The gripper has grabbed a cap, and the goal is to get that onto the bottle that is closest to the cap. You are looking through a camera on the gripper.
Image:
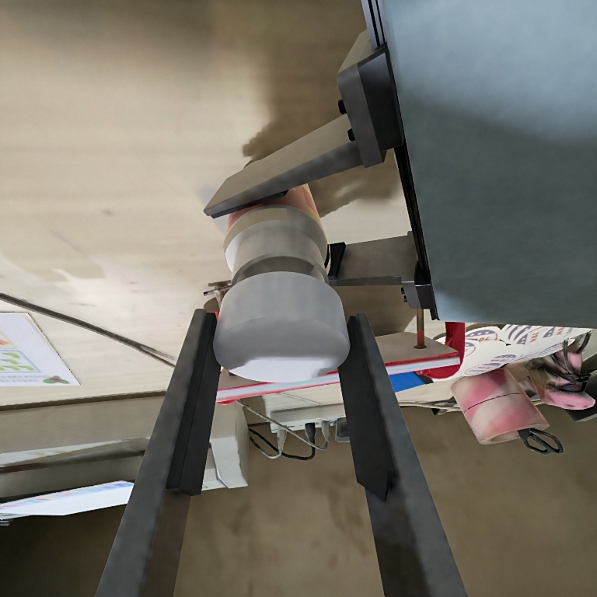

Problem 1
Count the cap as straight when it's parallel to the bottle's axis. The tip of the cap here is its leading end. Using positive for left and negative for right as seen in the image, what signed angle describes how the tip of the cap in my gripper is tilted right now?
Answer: -5.0°
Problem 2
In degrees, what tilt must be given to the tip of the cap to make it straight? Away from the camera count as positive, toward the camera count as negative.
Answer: +2.6°
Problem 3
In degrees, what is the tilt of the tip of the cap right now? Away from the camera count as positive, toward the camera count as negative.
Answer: -2.6°
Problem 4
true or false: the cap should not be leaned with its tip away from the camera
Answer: false
